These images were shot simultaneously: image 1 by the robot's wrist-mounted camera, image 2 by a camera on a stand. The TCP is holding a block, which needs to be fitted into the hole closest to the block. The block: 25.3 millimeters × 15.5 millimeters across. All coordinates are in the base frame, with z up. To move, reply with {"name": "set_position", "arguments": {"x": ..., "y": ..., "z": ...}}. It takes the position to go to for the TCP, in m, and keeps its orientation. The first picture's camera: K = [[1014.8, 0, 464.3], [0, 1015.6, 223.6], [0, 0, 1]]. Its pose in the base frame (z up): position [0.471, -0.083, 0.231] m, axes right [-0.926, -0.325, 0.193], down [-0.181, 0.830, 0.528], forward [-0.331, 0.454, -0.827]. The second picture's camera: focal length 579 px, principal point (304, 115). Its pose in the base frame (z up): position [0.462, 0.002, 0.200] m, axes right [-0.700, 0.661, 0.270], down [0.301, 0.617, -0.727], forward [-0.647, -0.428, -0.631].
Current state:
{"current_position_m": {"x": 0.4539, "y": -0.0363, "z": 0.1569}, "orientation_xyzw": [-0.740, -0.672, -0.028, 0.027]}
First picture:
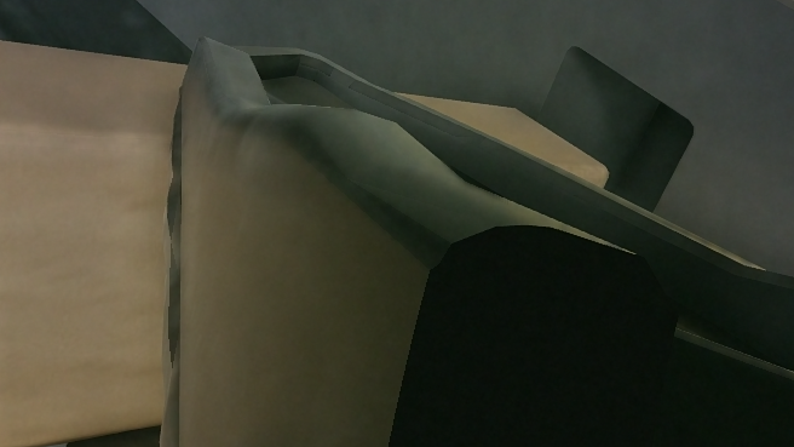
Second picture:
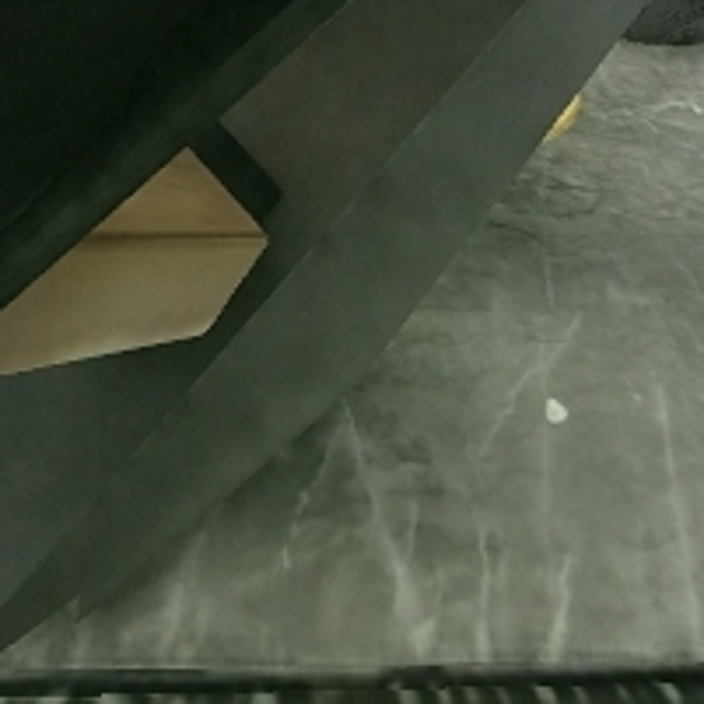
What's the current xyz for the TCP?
{"x": 0.4539, "y": -0.0363, "z": 0.1569}
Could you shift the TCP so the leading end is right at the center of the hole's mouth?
{"name": "set_position", "arguments": {"x": 0.4491, "y": -0.0432, "z": 0.1567}}
